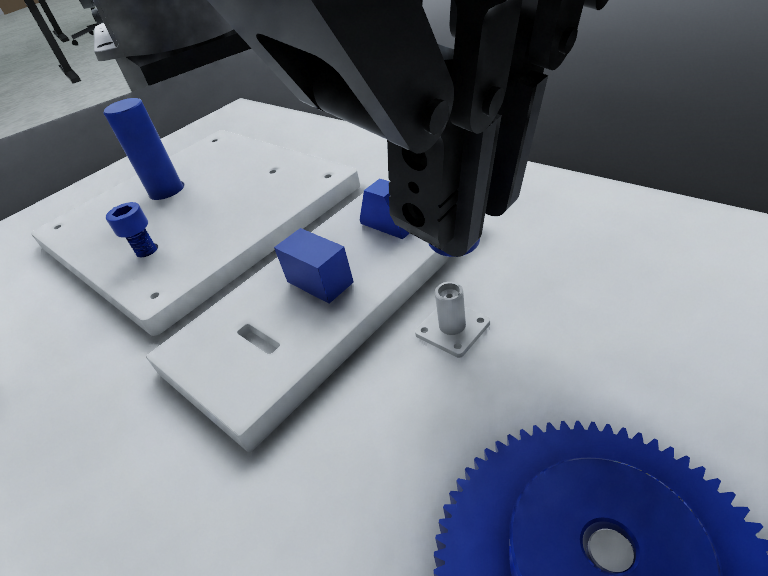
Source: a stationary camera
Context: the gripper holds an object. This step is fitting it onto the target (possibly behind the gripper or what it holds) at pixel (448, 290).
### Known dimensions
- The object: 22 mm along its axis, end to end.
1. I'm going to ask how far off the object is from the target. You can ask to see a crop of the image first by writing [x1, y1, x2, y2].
[390, 220, 510, 340]
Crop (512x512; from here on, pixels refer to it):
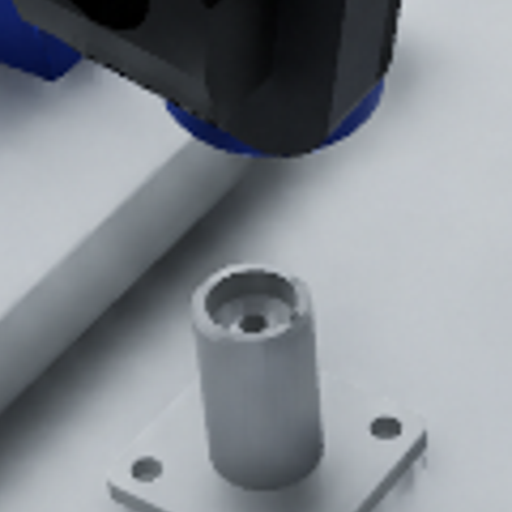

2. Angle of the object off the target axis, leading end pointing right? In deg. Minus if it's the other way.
-3

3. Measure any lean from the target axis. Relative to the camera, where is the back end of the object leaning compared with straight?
Toward the camera

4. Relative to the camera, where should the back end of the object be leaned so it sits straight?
Away from the camera

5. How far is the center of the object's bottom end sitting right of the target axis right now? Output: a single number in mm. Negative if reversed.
2.7

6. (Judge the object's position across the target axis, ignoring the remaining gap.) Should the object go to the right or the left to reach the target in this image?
The left

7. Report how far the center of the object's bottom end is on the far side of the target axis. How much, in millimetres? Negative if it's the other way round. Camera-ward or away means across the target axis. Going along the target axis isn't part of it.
6.3

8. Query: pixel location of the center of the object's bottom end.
(271, 87)

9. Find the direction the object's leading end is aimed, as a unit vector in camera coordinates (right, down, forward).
[0.11, 0.68, 0.72]

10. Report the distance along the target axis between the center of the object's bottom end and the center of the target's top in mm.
13.2 mm

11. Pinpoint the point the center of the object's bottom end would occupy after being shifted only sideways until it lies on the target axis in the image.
(235, 150)

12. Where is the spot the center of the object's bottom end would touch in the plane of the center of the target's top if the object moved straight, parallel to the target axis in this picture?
(284, 236)
